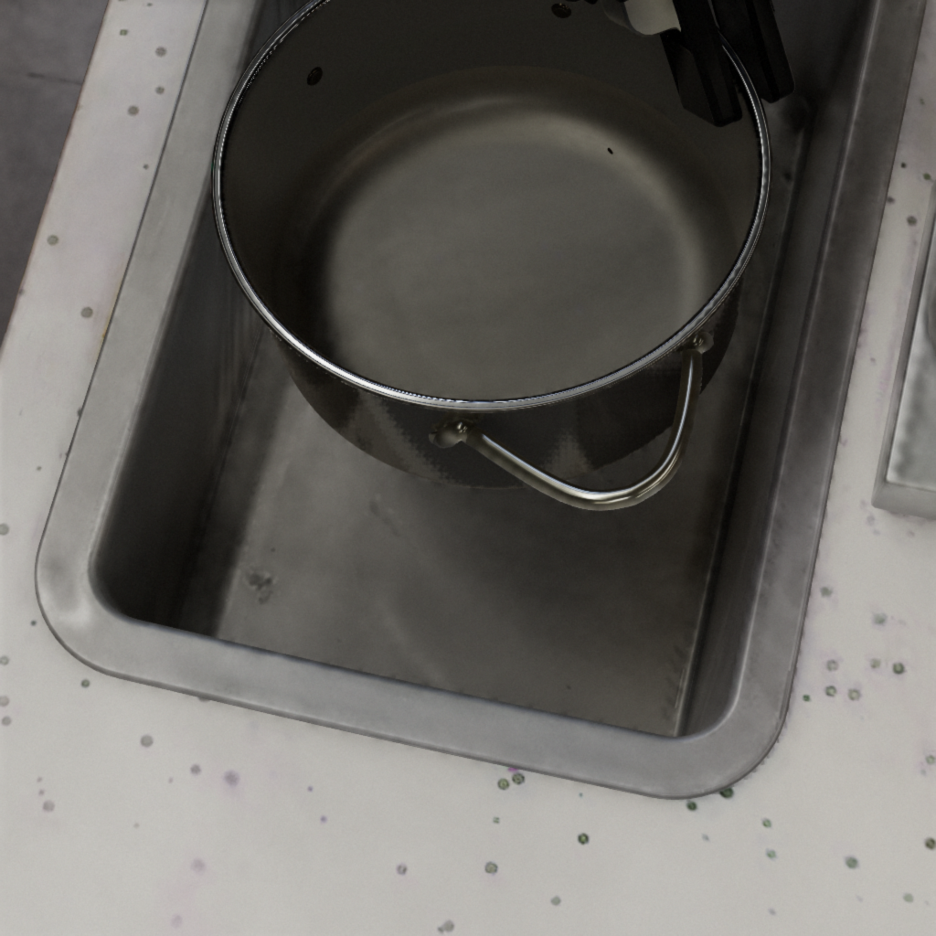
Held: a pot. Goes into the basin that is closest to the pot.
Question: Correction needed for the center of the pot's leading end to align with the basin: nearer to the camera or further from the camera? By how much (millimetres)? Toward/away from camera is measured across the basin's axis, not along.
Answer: Further, 11 mm

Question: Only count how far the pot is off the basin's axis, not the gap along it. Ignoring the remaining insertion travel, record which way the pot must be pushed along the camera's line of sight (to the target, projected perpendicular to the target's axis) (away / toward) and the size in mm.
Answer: Away, 11 mm

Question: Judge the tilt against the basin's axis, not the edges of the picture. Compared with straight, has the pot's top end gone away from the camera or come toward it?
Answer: Away

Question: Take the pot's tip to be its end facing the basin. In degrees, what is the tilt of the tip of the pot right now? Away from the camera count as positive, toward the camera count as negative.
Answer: -5°

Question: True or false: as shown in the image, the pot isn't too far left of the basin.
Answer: True

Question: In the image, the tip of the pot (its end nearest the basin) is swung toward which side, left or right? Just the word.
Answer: right

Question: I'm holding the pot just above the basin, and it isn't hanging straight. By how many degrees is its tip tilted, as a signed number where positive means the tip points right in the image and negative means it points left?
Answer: 3°

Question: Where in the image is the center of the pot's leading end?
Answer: [506, 294]

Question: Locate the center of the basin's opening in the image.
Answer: [500, 264]

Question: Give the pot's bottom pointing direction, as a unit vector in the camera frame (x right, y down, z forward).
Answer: [0.07, 0.44, 0.90]

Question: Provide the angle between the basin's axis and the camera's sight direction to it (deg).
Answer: 25 deg

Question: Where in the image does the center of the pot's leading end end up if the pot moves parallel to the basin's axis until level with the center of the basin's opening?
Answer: [506, 305]

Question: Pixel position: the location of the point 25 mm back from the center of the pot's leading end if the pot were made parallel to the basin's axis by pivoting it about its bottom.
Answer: [506, 251]
